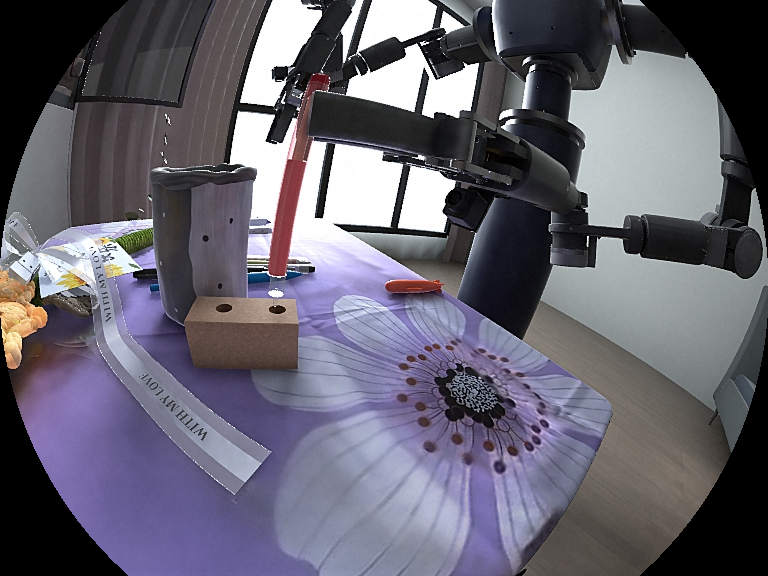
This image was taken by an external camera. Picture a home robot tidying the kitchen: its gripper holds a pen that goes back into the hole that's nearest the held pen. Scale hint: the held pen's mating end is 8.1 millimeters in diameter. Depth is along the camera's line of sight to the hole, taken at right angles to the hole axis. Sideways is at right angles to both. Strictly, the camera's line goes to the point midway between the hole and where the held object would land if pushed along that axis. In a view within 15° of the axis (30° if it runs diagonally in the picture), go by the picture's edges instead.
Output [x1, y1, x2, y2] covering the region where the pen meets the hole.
[220, 230, 320, 330]
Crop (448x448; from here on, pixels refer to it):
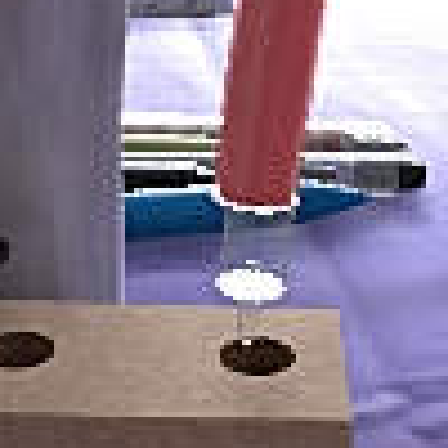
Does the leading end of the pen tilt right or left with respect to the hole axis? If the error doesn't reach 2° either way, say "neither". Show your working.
Leading end at [245, 341]
30 mm back along its center line: [273, 106]
If it were straight, that would be at [253, 106]
The difference has a component of 19.3 px right
At about 8.66 px/mm, that's 19.3 / 8.66 = 2.2 mm
Its top leans asin(2.2 / 30) = 4° that way, so its leading end points left
So: Left
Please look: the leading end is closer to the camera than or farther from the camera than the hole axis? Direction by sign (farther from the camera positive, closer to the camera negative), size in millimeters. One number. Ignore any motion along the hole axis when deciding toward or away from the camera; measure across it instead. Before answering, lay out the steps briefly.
Leading end at [245, 341], hole at [257, 356]
Gap along the axis ≈ 0.1 mm
Pushed straight in, it lands at [245, 342]
Its miss has a component of 13.2 px farther from the camera
Scale that way ≈ 4.03 px/mm
Offset = 13.2 / 4.03 = 3.3 mm
So: 3.3
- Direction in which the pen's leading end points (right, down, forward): [-0.25, 0.91, 0.33]
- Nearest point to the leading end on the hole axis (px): [257, 355]
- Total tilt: 4°
